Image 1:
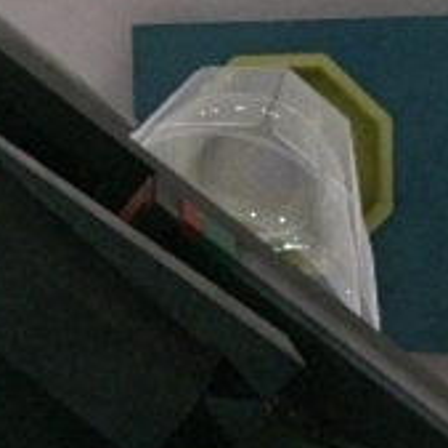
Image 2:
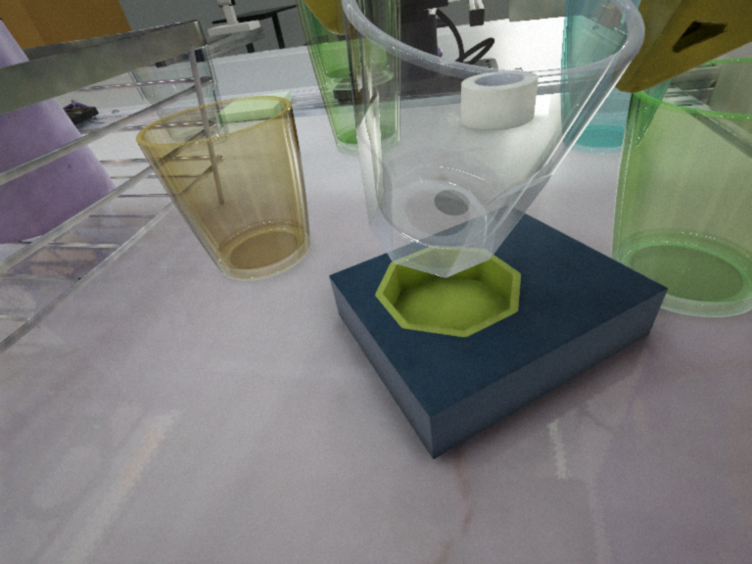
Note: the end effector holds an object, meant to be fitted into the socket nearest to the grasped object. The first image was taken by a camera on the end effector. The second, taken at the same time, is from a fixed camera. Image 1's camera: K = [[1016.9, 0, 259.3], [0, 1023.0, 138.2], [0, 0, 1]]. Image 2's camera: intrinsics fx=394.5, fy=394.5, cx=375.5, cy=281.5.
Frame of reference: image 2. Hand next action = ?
Tilt the object's tail end 12° left and 17° away from the camera, pivoting on its leading end. Shift the object 4.3 mm right and 2.6 mm towards the camera. Then guide it straight in.
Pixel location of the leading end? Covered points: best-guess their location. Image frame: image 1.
(252, 158)
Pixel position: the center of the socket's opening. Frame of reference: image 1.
(281, 165)
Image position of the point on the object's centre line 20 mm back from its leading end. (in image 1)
(237, 202)
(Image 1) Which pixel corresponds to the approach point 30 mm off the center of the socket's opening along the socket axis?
(259, 180)
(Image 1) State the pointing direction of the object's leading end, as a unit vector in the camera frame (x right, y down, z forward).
[0.15, -0.43, 0.89]
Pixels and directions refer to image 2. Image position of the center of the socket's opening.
(447, 284)
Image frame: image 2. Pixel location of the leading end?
(434, 224)
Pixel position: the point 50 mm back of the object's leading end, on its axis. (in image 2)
(466, 95)
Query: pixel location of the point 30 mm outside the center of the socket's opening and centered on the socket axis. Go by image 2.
(445, 218)
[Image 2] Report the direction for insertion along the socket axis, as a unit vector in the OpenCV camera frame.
[0.13, 0.78, 0.61]
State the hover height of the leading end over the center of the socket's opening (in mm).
26.1 mm
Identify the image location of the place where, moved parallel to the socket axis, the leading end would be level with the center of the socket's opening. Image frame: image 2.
(436, 280)
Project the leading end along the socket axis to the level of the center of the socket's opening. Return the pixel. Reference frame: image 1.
(272, 147)
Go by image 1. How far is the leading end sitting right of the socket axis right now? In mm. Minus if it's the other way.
-2.3
